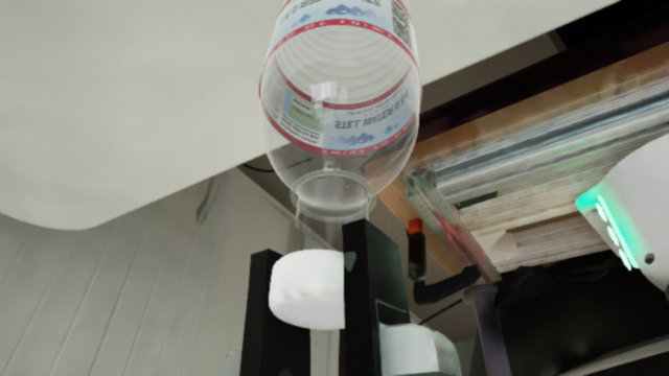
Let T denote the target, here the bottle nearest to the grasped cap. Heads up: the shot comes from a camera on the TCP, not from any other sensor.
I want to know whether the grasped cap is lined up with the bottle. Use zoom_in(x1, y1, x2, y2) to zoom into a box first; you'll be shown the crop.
zoom_in(250, 170, 410, 330)
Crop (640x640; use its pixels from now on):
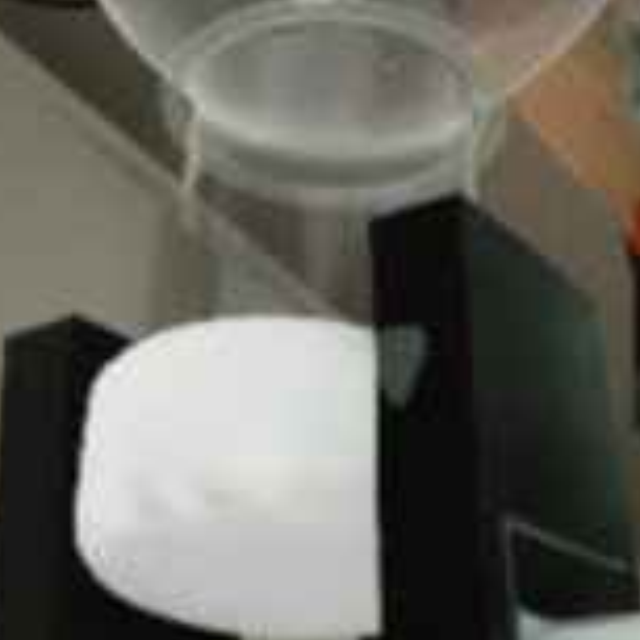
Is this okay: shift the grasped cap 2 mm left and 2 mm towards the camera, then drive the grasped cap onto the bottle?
Not yet. That move goes the wrong way. Shift the grasped cap 2 mm right and 2 mm towards the camera. Then guide it straight on.
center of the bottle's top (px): (329, 222)
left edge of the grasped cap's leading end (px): (92, 401)
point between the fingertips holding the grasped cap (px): (309, 311)
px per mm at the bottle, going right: 13.1
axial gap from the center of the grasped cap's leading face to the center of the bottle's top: 15 mm
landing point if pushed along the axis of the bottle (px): (302, 234)
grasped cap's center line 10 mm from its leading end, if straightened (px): (283, 552)
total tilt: 1.5°
